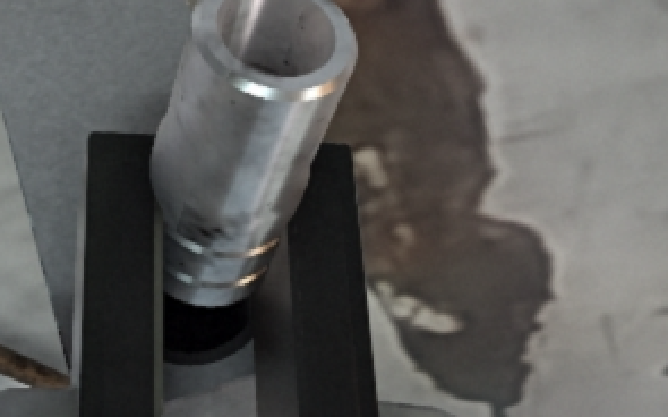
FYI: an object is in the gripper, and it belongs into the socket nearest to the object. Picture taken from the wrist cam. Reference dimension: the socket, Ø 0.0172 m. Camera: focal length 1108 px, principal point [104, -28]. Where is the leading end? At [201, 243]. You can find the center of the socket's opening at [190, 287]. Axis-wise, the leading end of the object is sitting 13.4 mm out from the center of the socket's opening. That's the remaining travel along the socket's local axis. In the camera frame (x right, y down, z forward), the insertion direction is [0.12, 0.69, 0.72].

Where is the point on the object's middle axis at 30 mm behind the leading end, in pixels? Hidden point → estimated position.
[255, 88]
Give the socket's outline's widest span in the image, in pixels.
135 px
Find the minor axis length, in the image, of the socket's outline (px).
124 px
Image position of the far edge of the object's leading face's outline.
[194, 183]
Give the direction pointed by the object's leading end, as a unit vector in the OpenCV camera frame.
[-0.11, 0.68, 0.72]
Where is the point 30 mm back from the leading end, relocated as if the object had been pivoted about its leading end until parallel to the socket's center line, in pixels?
[185, 87]
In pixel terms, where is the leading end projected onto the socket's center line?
[183, 233]
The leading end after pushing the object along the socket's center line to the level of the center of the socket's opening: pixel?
[206, 297]
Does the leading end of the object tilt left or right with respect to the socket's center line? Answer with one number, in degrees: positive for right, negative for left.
-13
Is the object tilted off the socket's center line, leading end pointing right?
No
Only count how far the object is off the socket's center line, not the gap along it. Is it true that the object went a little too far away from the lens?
No
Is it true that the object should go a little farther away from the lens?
Yes
